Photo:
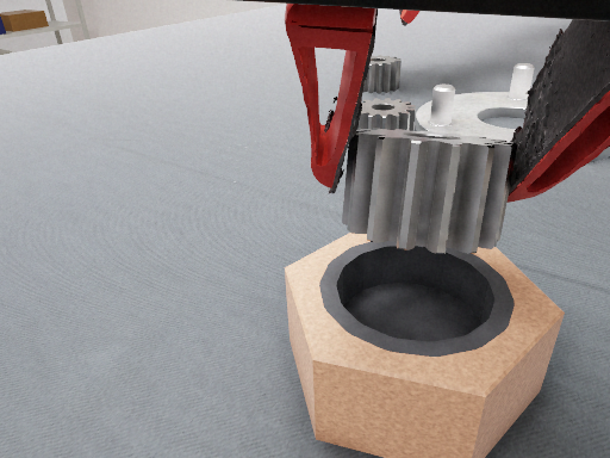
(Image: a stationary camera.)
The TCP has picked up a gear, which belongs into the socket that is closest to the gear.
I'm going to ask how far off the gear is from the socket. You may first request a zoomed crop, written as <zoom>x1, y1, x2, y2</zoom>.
<zoom>220, 90, 570, 440</zoom>
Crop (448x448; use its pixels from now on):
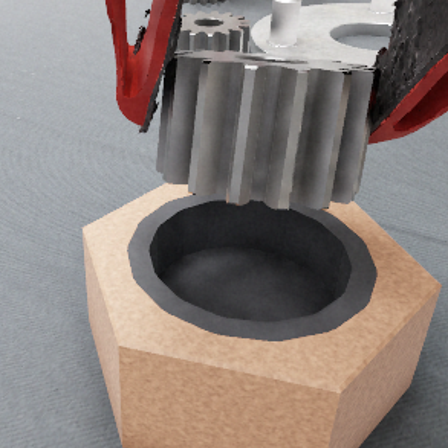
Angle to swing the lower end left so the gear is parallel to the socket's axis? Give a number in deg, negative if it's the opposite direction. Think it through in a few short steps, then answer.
Lower end at [253, 179]
20 mm back along its center line: [266, 86]
If it were straight, that would be at [262, 93]
The difference has a component of 3.4 px right
At about 5.06 px/mm, that's 3.4 / 5.06 = 0.7 mm
Its upper end leans asin(0.7 / 20) = 2° that way, so its lower end points left
So: -2
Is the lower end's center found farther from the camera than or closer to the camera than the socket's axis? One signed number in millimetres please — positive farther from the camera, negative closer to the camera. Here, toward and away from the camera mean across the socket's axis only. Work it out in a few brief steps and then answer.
Lower end at [253, 179], socket at [247, 252]
Gap along the axis ≈ 17.8 mm
Pushed straight in, it lands at [247, 245]
Its miss has a component of 7.2 px farther from the camera
Scale that way ≈ 2.62 px/mm
Offset = 7.2 / 2.62 = 2.7 mm
So: 2.7
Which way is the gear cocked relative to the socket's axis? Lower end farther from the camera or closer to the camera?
closer
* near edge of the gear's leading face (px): [251, 208]
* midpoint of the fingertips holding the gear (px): [257, 117]
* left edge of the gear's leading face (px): [157, 166]
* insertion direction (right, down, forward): [0.04, 0.86, 0.51]
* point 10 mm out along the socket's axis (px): [251, 215]
